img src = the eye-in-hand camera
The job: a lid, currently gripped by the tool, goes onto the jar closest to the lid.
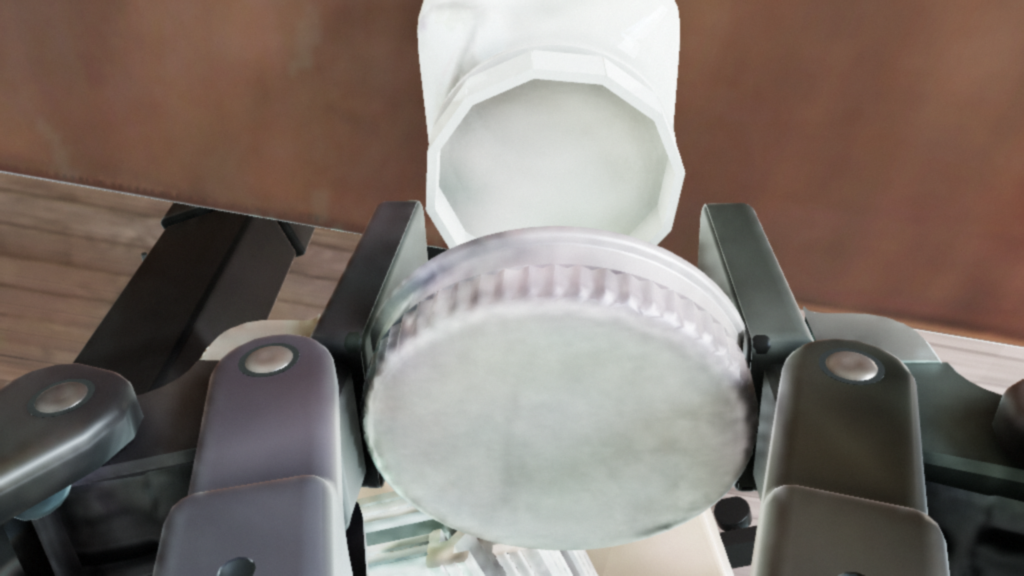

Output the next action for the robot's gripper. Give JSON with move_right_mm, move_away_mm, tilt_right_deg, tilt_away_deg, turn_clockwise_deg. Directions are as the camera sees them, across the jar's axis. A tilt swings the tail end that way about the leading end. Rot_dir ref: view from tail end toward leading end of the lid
{"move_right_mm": 0.5, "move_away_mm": -3.7, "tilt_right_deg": 1, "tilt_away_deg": -4, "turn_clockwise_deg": 0}
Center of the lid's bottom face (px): [556, 376]
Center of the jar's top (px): [553, 192]
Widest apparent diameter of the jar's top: 259 px
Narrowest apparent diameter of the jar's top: 224 px
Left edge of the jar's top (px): [424, 197]
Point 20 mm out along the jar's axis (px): [556, 271]
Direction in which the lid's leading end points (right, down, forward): [0.04, -0.66, 0.75]
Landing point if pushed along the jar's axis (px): [550, 213]
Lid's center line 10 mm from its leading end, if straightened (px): [558, 440]
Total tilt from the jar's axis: 4°
